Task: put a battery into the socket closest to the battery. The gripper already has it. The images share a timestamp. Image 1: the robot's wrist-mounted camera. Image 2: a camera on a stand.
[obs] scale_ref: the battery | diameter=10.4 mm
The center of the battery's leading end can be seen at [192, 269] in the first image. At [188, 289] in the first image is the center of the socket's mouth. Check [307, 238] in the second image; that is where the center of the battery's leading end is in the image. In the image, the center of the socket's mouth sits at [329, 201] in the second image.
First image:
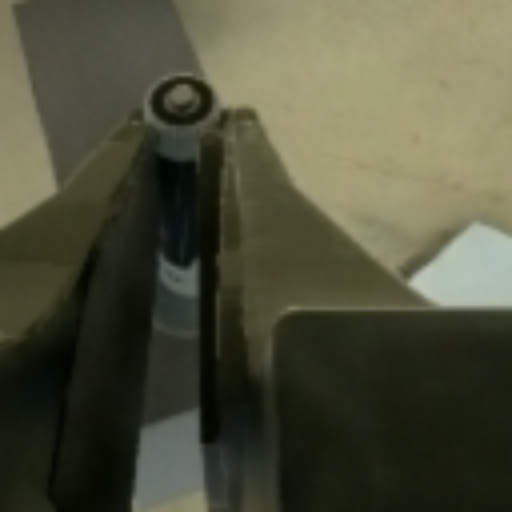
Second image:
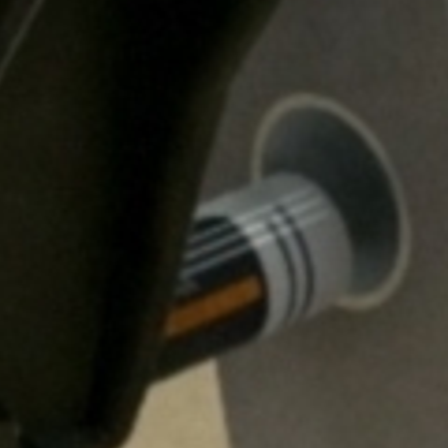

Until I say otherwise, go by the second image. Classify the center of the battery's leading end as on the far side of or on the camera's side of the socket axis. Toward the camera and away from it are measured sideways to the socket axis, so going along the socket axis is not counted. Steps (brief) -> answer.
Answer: The second image: leading end at [307, 238], socket at [329, 201]
The first image: leading end at [192, 269], socket at [188, 289]
Let g be the gap along the axis, d the offset away from the second image's camera, and s the offset downward in the second image
s ≈ 1.8 mm
In the second image it looks 2.5 mm out along the axis: 0.78 g + 0.62 d = 2.5
In the first image it looks 0.9 mm across the axis (right is positive): 0.82 d - 0.58 s = 0.9
Solving: g = 1.3 mm, d = 2.4 mm
So: Far side
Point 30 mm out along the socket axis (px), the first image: [179, 179]
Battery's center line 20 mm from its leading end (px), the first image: [188, 197]
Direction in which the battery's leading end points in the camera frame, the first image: [-0.01, 0.72, 0.69]
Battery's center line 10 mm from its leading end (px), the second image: [206, 282]
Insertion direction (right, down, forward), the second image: [0.69, -0.32, 0.65]
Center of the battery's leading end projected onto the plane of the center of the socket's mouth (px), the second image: [321, 232]
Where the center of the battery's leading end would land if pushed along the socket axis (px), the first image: [192, 274]
